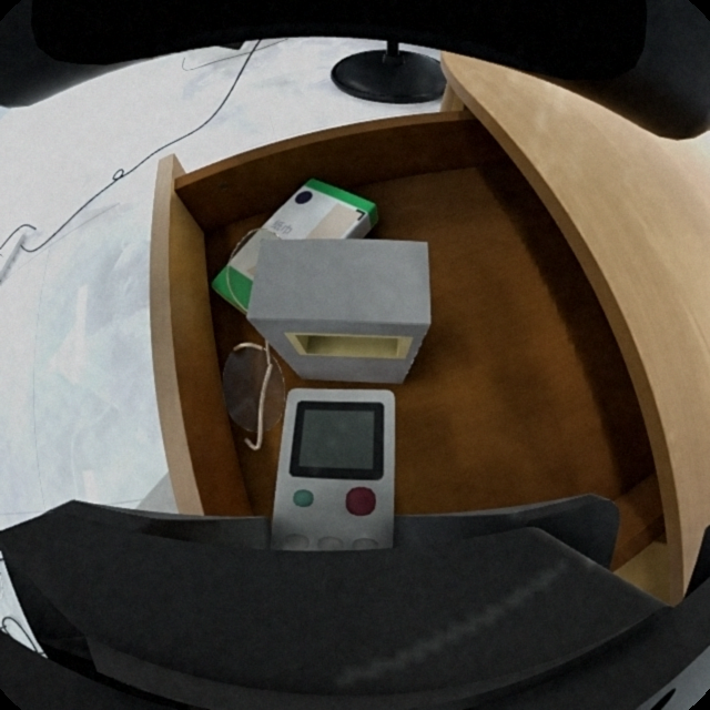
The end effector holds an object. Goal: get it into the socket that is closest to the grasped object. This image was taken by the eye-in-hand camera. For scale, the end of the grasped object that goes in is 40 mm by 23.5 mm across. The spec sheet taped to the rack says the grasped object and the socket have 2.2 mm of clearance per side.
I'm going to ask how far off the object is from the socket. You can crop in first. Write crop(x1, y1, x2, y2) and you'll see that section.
crop(160, 260, 500, 600)
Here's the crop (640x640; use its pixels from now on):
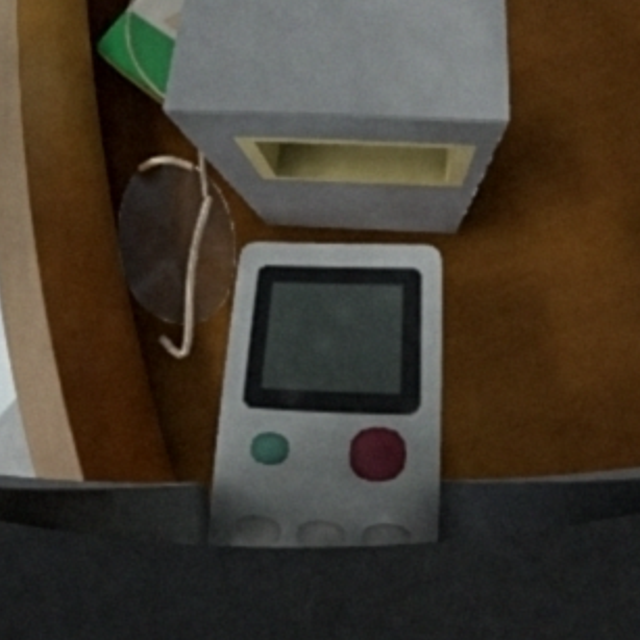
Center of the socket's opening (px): (357, 163)
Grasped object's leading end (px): (344, 268)
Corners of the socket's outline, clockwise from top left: (253, 141), (456, 148), (446, 183), (276, 176)
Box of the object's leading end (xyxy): [244, 242, 438, 290]
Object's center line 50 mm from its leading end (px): (330, 505)
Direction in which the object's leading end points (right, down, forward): [0.04, -0.84, 0.54]
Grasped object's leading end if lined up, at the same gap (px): (350, 273)
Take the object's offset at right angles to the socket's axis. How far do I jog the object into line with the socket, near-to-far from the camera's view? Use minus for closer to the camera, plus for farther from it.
+7.9 mm
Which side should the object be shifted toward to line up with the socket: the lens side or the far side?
the far side
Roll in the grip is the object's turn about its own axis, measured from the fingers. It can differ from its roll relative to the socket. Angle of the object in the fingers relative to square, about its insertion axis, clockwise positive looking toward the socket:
-7°
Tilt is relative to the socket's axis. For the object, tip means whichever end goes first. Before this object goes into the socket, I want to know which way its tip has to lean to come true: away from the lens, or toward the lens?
Toward the lens
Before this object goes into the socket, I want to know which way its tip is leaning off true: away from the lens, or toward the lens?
Away from the lens
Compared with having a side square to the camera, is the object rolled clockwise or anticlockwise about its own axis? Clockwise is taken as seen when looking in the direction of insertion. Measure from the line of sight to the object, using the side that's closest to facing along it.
Anticlockwise
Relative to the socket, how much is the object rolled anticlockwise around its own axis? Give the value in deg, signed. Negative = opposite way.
+1
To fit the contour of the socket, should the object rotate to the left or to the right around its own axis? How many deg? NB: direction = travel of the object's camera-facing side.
Right, 1 deg
